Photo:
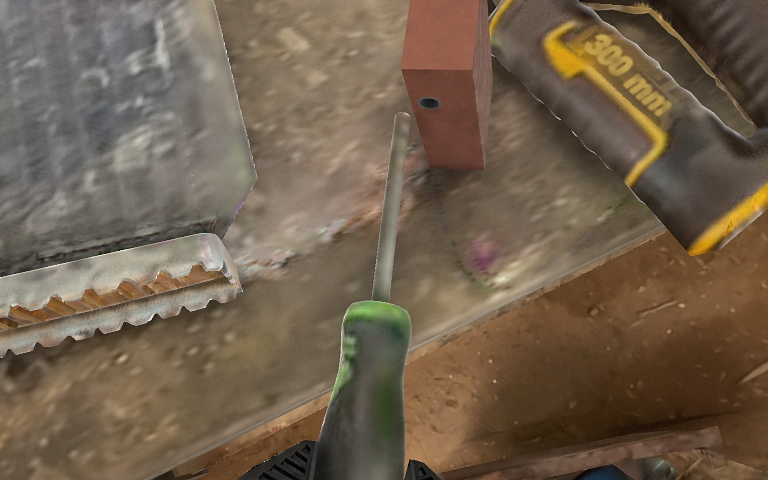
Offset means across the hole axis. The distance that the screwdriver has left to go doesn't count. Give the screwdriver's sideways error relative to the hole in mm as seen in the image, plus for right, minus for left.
-9 mm
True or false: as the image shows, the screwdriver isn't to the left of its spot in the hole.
False
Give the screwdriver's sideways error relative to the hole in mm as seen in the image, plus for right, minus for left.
-9 mm
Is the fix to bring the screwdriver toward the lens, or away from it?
Toward the lens, 6 mm.
